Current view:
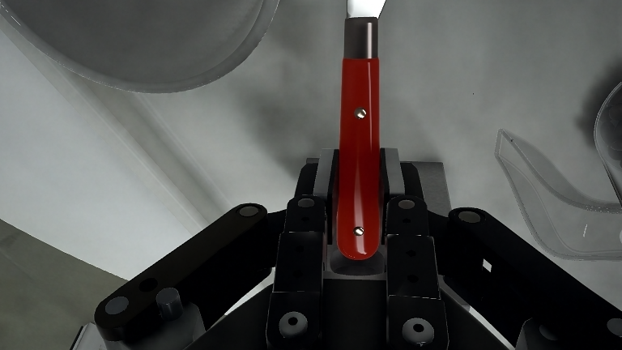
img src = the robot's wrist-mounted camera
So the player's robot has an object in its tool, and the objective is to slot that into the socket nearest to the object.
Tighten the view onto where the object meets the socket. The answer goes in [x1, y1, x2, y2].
[240, 100, 470, 330]
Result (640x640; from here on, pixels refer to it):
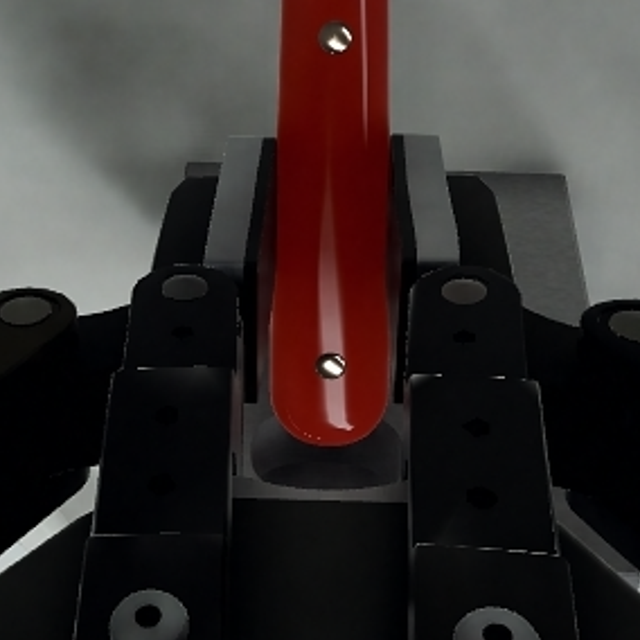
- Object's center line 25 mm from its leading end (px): (330, 296)
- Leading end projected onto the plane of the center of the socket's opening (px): (327, 450)
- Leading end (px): (328, 439)
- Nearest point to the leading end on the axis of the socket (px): (327, 441)
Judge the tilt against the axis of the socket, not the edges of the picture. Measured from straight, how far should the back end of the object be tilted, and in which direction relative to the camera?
17°, toward the camera
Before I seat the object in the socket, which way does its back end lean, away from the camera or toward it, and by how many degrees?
Away from the camera, by 17 degrees.
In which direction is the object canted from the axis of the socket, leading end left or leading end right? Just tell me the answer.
Right
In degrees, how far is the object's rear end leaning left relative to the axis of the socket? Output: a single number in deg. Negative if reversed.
2
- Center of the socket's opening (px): (327, 452)
